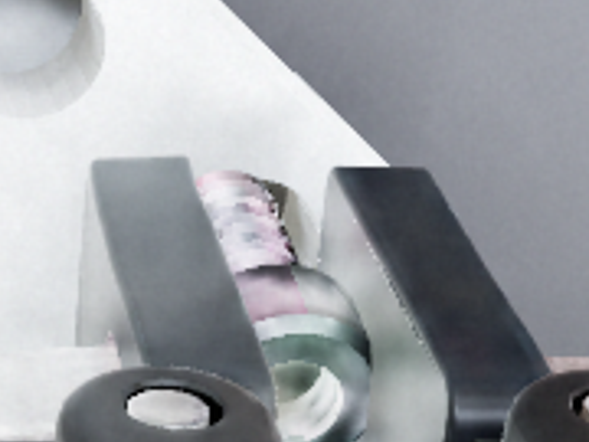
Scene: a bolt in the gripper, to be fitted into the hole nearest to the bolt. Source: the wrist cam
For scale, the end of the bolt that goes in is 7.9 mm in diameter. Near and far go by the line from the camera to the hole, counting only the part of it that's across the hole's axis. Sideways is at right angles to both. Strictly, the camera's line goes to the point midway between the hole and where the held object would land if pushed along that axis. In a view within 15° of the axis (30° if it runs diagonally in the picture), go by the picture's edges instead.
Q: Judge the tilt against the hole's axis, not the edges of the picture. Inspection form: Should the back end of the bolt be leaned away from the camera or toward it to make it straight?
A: The back end should be leaned 7° toward the camera.

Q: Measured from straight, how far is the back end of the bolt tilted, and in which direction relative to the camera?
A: 7°, away from the camera

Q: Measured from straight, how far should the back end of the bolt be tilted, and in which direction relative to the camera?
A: 7°, toward the camera

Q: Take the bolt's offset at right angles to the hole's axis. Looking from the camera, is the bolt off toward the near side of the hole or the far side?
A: Near side

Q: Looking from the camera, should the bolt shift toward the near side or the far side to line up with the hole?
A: Far side

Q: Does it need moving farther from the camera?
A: Yes.

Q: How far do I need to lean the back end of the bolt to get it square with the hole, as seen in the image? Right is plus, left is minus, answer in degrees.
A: 5°

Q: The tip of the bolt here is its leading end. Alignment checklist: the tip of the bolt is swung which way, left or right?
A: right

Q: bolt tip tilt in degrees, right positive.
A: 5
